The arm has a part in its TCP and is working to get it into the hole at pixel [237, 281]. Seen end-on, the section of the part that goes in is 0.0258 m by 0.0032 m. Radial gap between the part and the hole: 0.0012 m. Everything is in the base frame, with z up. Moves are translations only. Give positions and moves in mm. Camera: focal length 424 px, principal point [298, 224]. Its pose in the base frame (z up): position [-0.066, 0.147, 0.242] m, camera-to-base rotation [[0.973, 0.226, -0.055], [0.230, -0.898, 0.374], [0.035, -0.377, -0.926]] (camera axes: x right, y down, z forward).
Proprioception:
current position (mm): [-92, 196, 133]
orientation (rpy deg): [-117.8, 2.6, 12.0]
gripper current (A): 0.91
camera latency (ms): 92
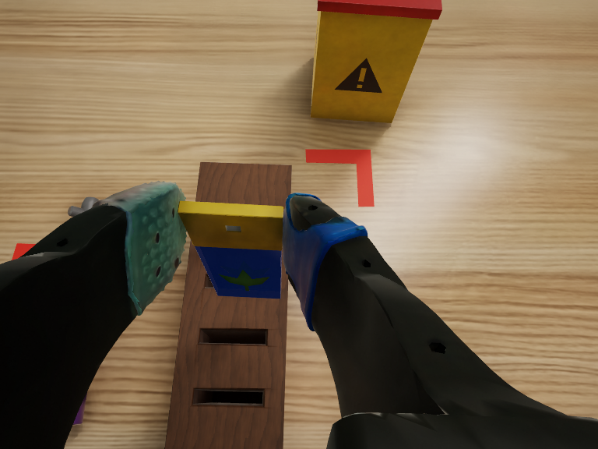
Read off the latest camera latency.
92 ms
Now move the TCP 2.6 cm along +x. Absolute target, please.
[-66, 196, 133]
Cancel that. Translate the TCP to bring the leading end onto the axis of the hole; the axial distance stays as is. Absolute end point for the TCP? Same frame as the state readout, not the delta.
[-101, 203, 133]
